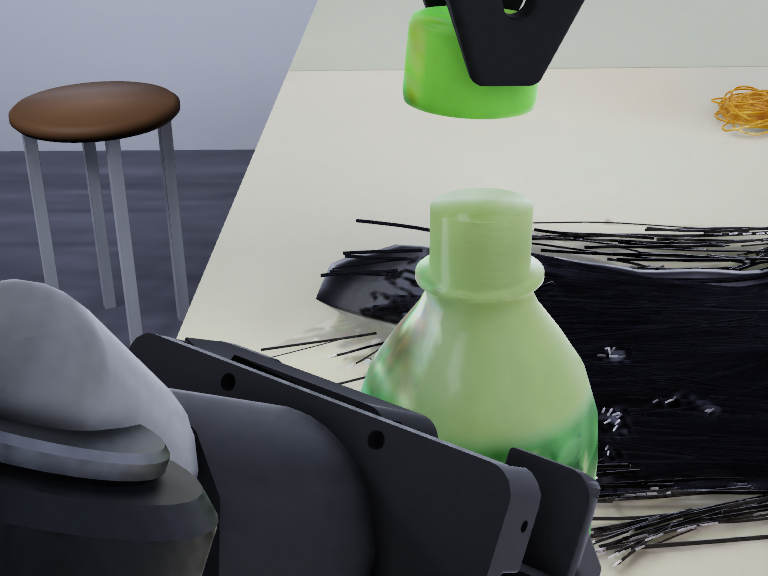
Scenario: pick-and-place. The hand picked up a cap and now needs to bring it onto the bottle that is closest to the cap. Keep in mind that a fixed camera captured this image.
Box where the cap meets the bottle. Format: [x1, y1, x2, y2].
[400, 50, 620, 270]
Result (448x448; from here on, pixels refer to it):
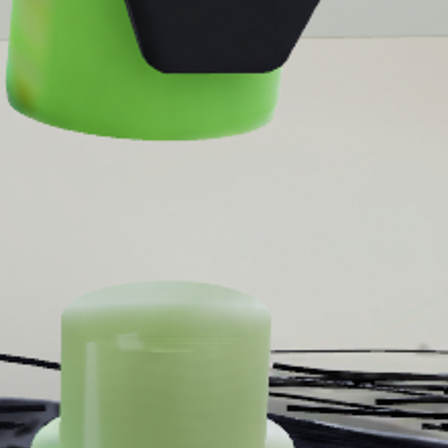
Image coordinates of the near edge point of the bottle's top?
x=166, y=355
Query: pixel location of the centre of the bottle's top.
x=166, y=315
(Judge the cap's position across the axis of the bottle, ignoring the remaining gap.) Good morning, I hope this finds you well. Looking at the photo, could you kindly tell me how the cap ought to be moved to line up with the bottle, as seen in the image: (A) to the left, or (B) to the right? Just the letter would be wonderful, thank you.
B
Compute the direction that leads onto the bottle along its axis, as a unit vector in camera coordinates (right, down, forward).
[0.02, 0.90, 0.43]
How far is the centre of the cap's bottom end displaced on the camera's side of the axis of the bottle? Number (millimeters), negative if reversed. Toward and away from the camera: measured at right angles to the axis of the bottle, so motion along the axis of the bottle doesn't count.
0.8
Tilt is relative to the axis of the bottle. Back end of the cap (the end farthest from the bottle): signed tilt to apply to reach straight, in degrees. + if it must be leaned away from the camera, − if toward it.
-2°
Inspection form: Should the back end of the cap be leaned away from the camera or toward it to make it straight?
The back end should be leaned 2° toward the camera.
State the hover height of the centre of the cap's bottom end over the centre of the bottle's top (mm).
25.3 mm
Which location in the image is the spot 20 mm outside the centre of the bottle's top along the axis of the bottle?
x=169, y=148
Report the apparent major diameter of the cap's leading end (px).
272 px
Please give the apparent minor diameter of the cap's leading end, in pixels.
70 px
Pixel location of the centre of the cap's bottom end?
x=140, y=104
